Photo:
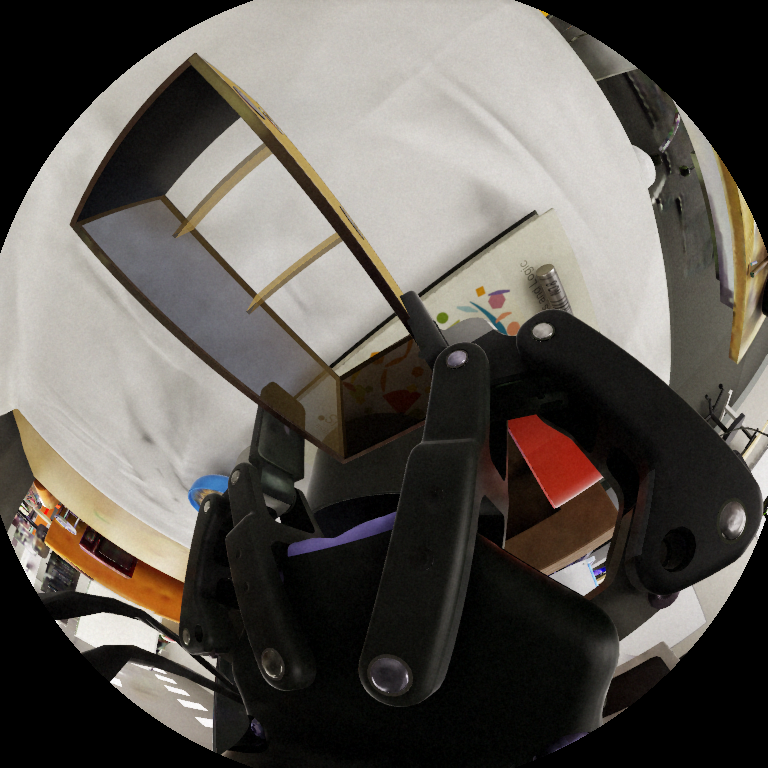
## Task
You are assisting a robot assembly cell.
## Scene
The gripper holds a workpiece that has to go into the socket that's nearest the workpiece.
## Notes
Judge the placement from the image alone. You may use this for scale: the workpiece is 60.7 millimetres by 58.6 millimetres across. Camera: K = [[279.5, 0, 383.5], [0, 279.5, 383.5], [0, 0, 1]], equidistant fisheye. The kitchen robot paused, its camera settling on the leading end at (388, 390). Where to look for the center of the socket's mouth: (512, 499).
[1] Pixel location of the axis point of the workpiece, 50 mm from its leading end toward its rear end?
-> (324, 318)

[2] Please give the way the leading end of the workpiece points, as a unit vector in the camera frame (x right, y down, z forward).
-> [0.52, 0.58, 0.62]

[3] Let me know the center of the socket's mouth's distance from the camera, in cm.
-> 24.1 cm

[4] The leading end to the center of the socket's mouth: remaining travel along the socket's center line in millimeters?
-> 146.7 mm

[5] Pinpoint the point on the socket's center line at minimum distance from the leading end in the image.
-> (405, 389)

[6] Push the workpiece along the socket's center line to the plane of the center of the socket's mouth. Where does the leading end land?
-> (499, 497)

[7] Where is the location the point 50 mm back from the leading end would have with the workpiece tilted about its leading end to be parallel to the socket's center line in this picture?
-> (315, 319)

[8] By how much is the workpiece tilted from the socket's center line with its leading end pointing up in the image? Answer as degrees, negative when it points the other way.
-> 9

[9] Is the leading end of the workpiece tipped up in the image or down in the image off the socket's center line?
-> Up

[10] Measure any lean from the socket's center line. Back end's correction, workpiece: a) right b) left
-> b

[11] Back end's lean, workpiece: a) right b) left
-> a

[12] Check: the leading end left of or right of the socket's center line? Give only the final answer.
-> Left

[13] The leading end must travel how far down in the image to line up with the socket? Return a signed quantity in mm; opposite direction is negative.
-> 7.0

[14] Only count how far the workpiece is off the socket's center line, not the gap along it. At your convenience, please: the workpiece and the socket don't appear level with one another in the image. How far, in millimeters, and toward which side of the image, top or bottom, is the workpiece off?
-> Toward the top, 7.0 mm

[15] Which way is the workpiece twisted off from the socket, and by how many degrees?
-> Clockwise, 2°

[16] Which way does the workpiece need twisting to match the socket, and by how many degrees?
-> Counterclockwise, 2°

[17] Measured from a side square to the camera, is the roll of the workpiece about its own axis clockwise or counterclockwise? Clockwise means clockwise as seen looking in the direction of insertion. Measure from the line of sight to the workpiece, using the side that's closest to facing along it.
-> Clockwise
